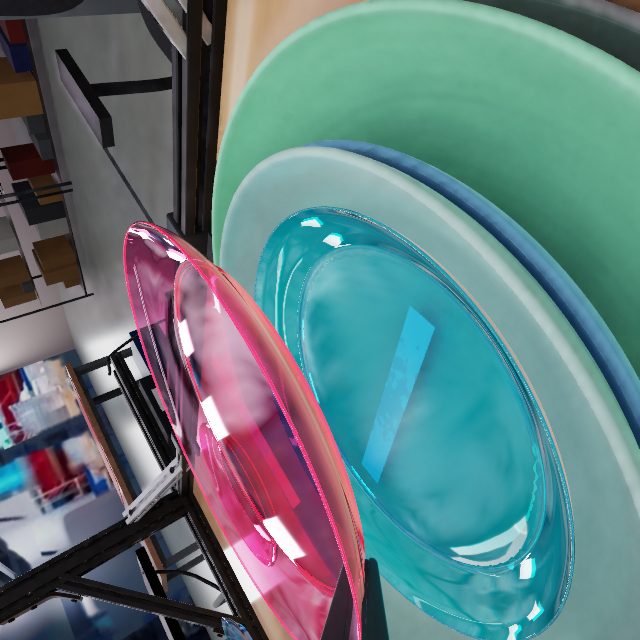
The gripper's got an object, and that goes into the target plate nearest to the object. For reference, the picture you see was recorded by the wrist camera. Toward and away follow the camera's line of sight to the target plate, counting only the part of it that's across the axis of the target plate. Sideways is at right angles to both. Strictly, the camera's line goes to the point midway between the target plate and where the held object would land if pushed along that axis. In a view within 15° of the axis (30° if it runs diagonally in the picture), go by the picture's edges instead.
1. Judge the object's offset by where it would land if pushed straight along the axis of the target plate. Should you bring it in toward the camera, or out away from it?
In toward the camera

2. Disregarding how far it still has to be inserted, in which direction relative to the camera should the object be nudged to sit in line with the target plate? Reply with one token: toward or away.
toward

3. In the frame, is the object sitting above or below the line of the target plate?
Above

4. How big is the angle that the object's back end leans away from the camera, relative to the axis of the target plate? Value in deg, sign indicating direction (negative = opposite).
1.5

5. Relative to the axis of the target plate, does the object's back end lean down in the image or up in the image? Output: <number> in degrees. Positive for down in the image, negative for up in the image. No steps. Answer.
0.2
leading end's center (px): [253, 426]
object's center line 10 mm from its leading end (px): [228, 439]
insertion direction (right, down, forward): [0.81, -0.34, 0.48]
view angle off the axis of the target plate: 64.3 degrees
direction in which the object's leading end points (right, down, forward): [0.81, -0.36, 0.46]
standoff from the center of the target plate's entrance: 24 mm
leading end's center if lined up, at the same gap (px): [295, 479]
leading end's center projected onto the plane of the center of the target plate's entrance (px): [308, 398]
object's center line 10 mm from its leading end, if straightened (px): [228, 439]
